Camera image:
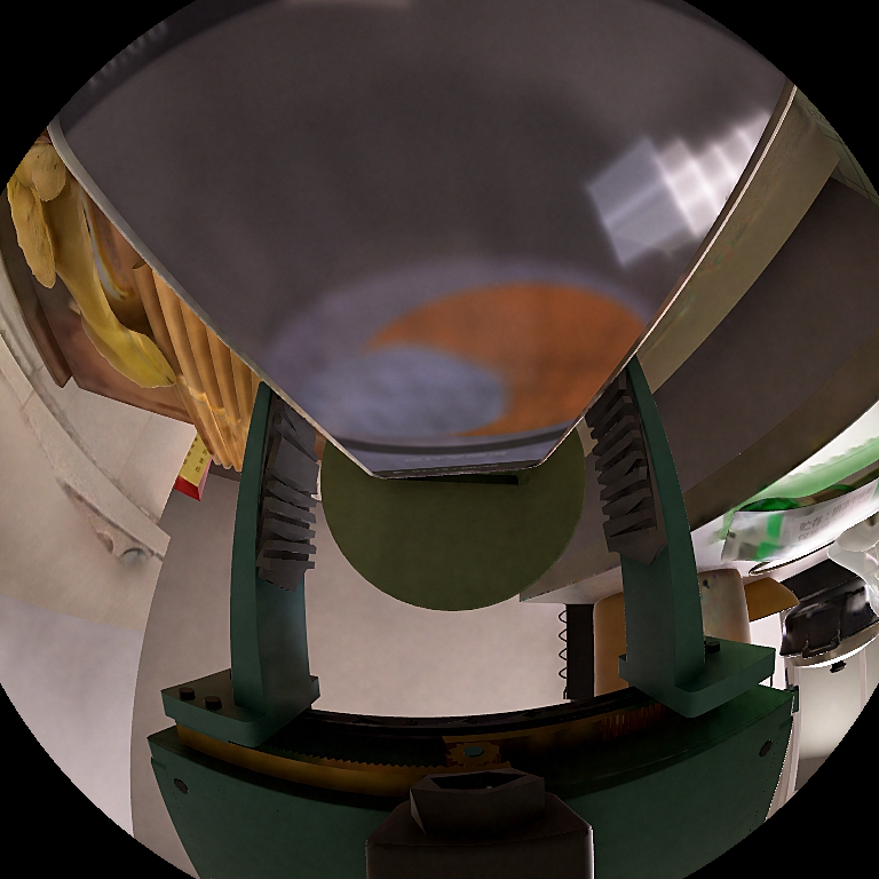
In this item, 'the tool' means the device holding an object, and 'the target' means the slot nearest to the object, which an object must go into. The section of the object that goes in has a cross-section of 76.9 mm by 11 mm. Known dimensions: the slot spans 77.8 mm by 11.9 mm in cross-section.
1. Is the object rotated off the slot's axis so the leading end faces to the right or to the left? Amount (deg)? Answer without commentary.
Left, 1°
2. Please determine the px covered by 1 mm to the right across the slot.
2.0
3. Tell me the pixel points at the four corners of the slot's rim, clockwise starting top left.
[376, 455], [529, 461], [529, 485], [374, 478]
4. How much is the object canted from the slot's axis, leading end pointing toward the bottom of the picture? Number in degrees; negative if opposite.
1
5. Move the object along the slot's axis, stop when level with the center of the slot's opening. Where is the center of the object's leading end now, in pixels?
[456, 470]
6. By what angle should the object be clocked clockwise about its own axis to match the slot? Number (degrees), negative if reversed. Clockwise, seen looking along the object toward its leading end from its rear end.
7
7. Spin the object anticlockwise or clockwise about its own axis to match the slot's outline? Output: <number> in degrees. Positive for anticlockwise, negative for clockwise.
-7
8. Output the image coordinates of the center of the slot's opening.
[451, 470]
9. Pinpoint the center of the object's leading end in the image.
[455, 463]
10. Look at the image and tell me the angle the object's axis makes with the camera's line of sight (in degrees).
14°
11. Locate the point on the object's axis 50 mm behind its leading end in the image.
[453, 425]
